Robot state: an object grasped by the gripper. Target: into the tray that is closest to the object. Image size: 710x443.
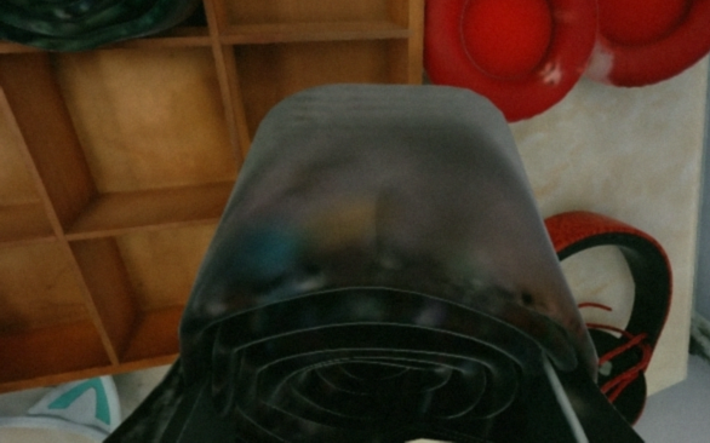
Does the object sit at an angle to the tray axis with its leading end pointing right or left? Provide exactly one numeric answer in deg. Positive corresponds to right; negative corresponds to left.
18
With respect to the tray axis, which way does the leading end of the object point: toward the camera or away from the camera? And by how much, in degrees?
toward, 11°
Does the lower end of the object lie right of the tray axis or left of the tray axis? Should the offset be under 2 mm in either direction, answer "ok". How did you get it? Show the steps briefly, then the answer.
Leading end at (382, 194), tray at (326, 130)
Gap along the axis ≈ 74.4 mm
Pushed straight in, it lands at (348, 127)
Its miss has a component of 21.3 px right
Scale that way ≈ 2.08 px/mm
Offset = 21.3 / 2.08 = 10.2 mm
So: right
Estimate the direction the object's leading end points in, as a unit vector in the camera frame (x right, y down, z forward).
[0.00, -0.69, 0.72]
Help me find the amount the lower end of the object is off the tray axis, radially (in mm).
10.8 mm
